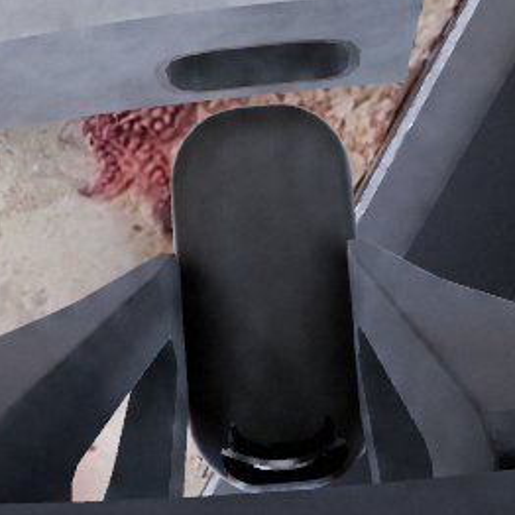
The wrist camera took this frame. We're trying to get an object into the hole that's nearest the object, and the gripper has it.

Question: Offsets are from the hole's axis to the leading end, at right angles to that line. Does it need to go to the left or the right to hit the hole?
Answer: right
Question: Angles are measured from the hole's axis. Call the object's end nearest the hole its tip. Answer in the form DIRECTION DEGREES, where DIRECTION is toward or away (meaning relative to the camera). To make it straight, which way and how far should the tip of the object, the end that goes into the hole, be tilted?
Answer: away 2
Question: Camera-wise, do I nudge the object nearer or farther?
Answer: farther
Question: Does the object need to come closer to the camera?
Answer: No.
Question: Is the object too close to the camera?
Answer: Yes.
